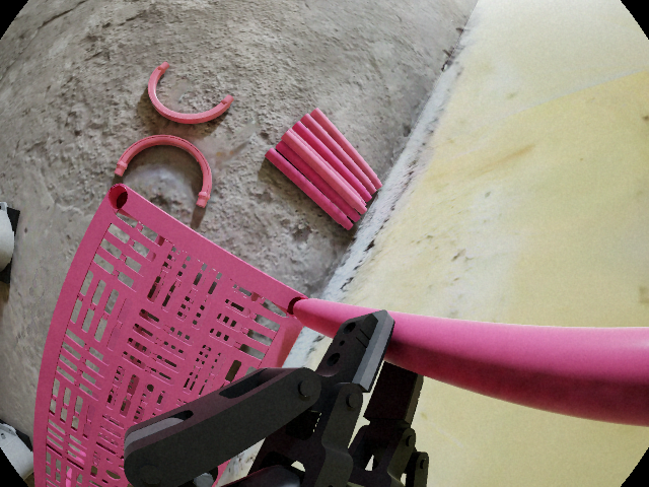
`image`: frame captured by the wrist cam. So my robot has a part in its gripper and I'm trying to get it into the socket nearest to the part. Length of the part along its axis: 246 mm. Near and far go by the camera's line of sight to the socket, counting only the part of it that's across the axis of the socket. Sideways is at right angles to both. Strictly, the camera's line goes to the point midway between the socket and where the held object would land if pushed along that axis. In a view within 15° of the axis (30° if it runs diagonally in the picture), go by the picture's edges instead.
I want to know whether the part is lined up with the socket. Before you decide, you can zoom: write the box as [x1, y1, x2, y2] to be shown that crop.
[250, 260, 360, 370]
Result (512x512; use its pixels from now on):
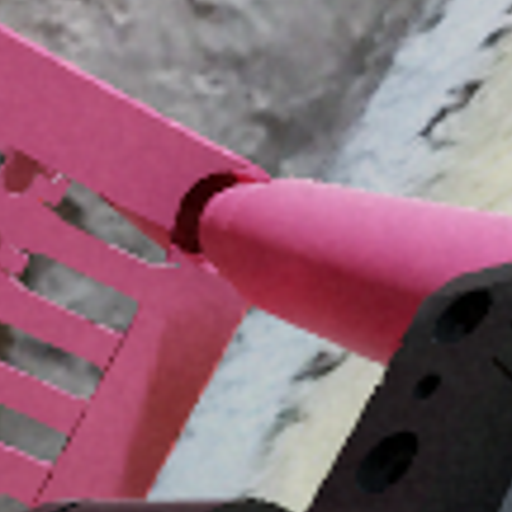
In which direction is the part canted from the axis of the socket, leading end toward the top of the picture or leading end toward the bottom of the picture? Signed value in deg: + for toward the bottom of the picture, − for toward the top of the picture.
4
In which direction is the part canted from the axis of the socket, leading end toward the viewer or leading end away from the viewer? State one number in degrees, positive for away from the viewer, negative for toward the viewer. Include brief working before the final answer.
Leading end at (242, 231)
50 mm back along its center line: (350, 266)
If it were straight, that would be at (335, 285)
The difference has a component of 3.7 px away from the viewer
At about 5.78 px/mm, that's 3.7 / 5.78 = 0.6 mm
Its back end leans asin(0.6 / 50) = 1° that way, so its leading end points toward the viewer
Answer: -1
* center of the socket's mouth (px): (226, 222)
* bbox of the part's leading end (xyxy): [197, 185, 285, 276]
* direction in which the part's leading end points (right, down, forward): [-0.42, 0.12, 0.90]
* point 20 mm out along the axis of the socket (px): (256, 240)
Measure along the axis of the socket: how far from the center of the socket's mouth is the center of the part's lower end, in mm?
Hard to tell at this size: roughly 0 to 17 mm. A closer look would settle it.
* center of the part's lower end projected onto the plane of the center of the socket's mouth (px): (228, 223)
